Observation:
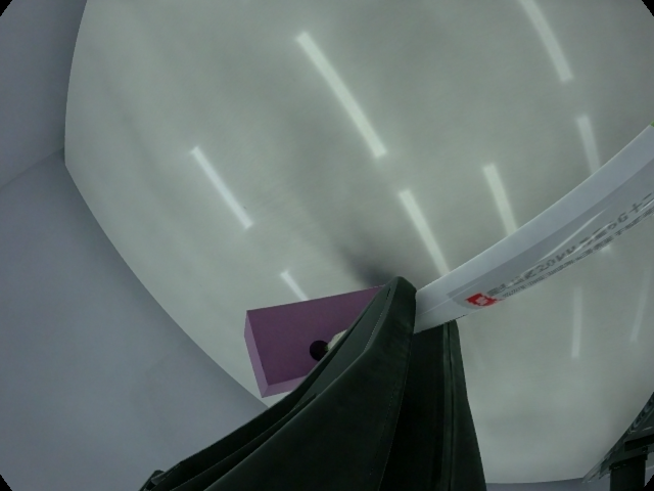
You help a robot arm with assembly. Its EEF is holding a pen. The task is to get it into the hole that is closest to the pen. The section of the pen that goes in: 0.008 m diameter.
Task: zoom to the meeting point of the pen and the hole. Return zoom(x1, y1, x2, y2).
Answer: zoom(270, 270, 380, 380)
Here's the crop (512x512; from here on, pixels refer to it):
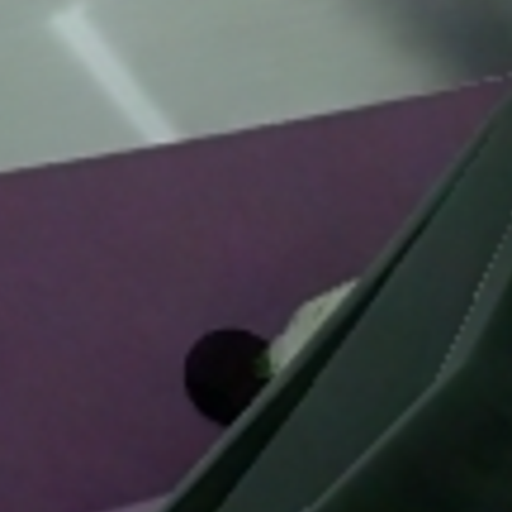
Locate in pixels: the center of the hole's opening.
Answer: x=236, y=377
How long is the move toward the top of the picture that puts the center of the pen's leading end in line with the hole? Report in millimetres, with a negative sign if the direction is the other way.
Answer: -1.0
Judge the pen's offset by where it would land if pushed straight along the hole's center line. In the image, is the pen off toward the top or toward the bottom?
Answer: Top
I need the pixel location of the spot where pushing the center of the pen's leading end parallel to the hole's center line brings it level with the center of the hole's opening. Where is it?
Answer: x=258, y=370
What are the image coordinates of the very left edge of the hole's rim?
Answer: x=183, y=371
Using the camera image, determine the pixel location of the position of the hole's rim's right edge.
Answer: x=288, y=383
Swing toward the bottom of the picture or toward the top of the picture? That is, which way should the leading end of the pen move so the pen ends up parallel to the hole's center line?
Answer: down
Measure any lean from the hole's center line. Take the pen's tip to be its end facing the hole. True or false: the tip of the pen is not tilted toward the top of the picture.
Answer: False
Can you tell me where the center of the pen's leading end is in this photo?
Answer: x=260, y=368
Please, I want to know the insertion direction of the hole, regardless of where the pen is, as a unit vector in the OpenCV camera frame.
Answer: [-0.29, 0.65, 0.70]
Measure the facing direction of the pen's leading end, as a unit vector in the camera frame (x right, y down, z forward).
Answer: [-0.39, 0.46, 0.80]
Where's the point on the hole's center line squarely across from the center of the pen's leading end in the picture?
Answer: x=238, y=375
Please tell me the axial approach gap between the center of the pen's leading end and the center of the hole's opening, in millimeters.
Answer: 0.6
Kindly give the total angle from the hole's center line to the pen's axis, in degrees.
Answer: 13
